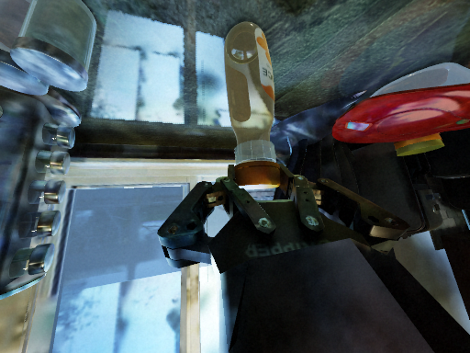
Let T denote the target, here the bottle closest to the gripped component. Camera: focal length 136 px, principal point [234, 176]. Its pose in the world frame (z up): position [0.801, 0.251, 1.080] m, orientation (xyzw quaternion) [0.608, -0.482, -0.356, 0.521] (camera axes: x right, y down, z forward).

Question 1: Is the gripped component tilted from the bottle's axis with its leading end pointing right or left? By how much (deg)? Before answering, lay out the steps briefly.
Leading end at [255, 167]
20 mm back along its center line: [256, 184]
If it were straight, that would be at [257, 184]
The difference has a component of 0.9 px left
At about 0.88 px/mm, that's 0.9 / 0.88 = 1.0 mm
Its back end leans asin(1.0 / 20) = 3° that way, so its leading end points right
Answer: 3 degrees right
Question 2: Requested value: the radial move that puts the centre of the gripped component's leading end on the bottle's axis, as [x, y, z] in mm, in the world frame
[0.0, -0.2, 0.0]
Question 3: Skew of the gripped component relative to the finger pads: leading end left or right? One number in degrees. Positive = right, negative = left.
1
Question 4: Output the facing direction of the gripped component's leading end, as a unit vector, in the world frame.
[0.02, -0.05, -1.00]
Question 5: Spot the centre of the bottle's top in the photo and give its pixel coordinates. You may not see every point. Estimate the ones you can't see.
[255, 164]
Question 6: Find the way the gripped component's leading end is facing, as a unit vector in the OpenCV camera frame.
[-0.02, -0.98, 0.20]
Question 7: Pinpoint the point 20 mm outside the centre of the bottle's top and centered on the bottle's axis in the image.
[257, 181]
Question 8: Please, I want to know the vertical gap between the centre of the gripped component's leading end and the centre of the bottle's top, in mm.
3.6
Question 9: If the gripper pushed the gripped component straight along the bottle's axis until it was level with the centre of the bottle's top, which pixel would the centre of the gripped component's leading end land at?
[255, 164]
